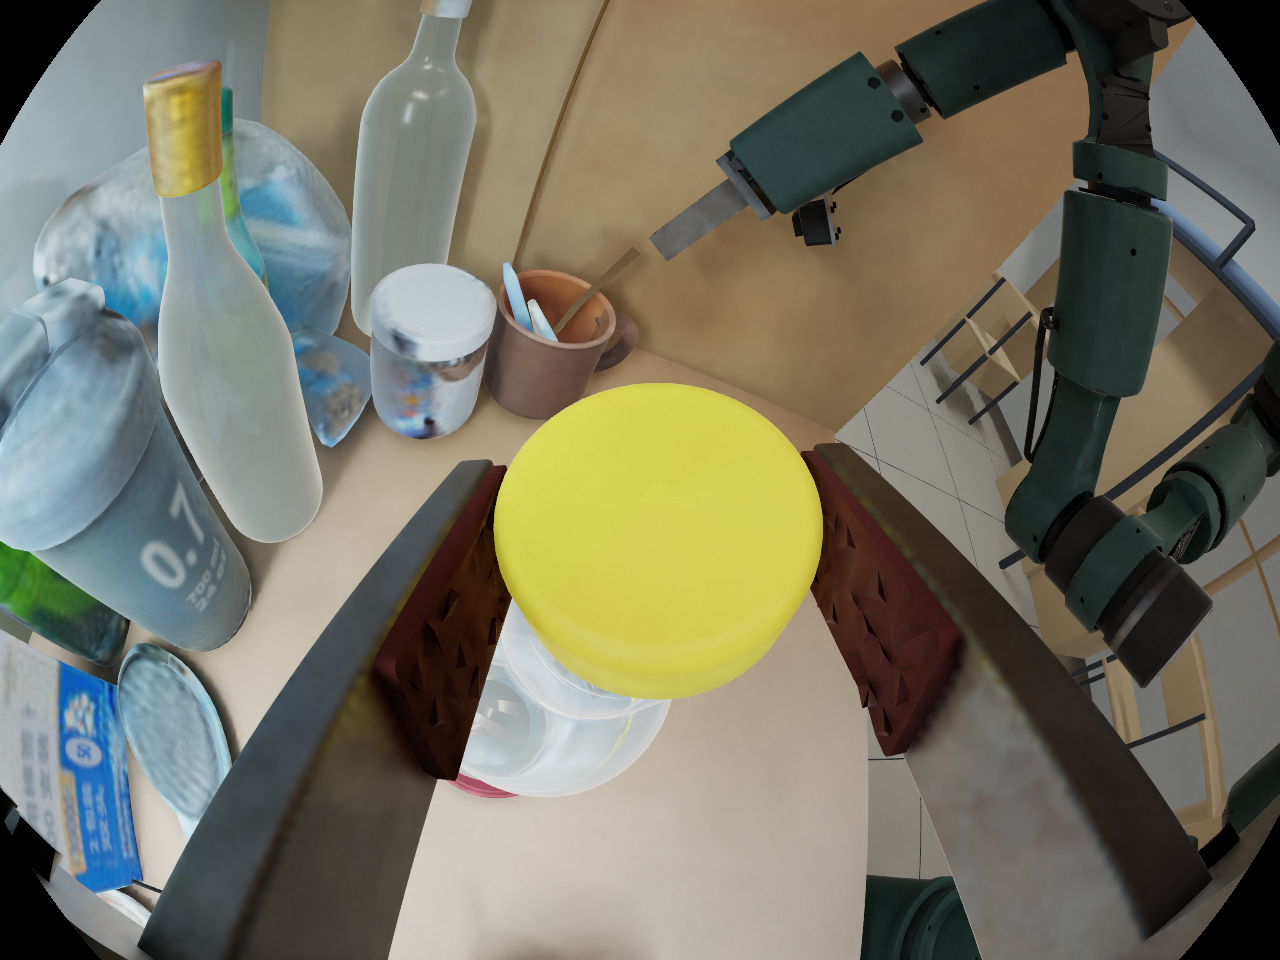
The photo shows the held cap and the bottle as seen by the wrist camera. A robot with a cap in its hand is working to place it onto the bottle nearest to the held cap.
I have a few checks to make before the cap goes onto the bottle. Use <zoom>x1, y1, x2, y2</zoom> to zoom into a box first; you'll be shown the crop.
<zoom>430, 240, 960, 770</zoom>
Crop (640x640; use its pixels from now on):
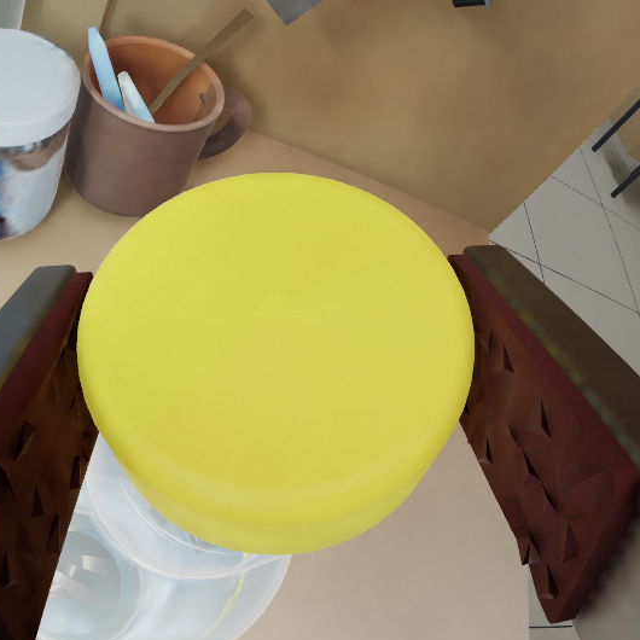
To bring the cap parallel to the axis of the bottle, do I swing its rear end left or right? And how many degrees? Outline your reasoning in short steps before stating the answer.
Leading end at [275, 386]
10 mm back along its center line: [275, 346]
If it were straight, that would be at [313, 348]
The difference has a component of 35.1 px left
At about 8.78 px/mm, that's 35.1 / 8.78 = 4.0 mm
Its rear end leans asin(4.0 / 10) = 24° that way, so its leading end points right
So: 24 degrees right
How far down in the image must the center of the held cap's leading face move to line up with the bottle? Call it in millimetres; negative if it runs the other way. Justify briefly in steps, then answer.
Leading end at [275, 386], bottle at [227, 439]
Gap along the axis ≈ 17.4 mm
Pushed straight on, it lands at [225, 434]
Its miss has a component of 4.4 px up in the image
Scale that way ≈ 6.52 px/mm
Offset = 4.4 / 6.52 = 0.7 mm
So: 0.7
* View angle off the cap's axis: 25 degrees
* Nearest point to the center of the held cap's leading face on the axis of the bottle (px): [277, 392]
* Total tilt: 24 degrees
